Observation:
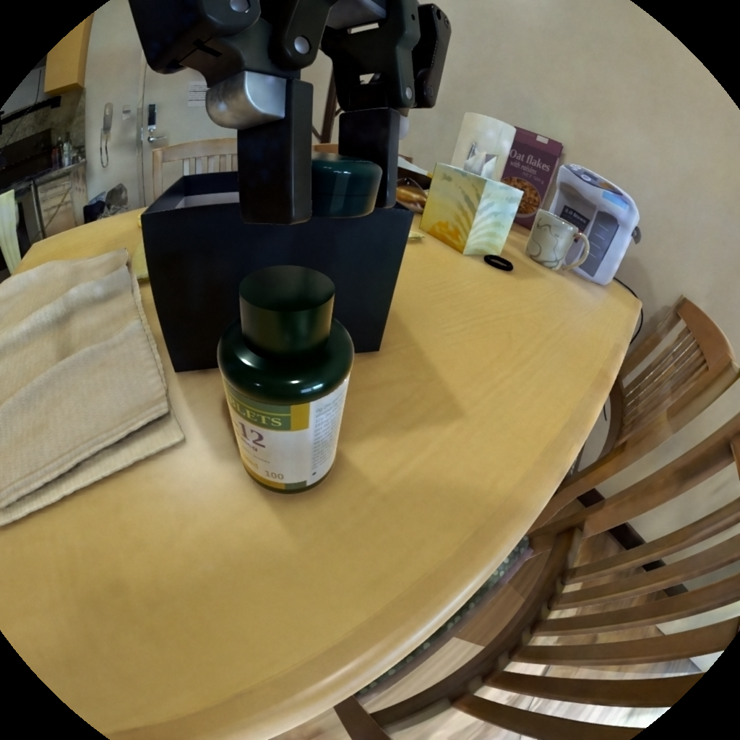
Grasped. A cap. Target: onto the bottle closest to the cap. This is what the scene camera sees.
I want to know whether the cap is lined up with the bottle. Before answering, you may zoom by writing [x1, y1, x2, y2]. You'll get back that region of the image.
[170, 120, 420, 370]
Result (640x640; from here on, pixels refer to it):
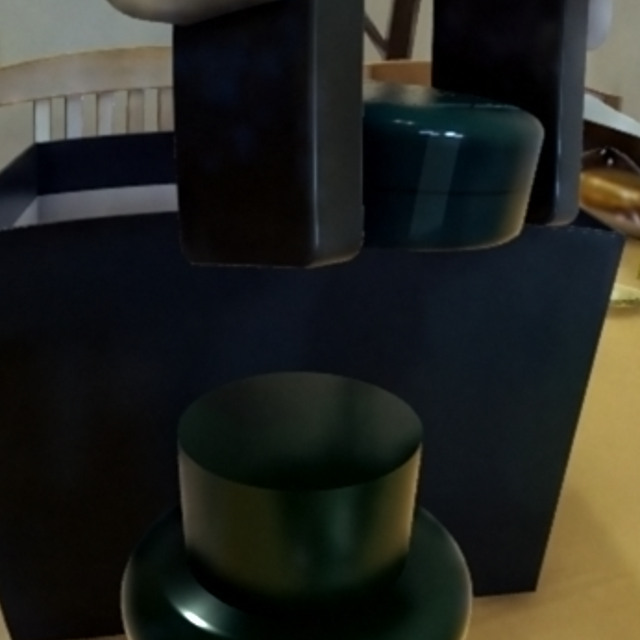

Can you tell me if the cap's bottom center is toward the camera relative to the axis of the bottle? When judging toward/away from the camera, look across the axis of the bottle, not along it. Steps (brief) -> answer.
Bottom at (368, 209), bottle at (300, 423)
Gap along the axis ≈ 24.0 mm
Pushed straight on, it lands at (351, 373)
Its miss has a component of 51.7 px away from the camera
Scale that way ≈ 3.34 px/mm
Offset = 51.7 / 3.34 = 15.5 mm
Answer: No
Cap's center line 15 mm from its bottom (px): (384, 97)
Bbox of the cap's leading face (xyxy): [214, 178, 520, 252]
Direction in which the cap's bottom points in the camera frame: [-0.19, 0.72, 0.67]
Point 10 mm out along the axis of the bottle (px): (304, 349)
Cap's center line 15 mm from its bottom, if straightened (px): (383, 97)
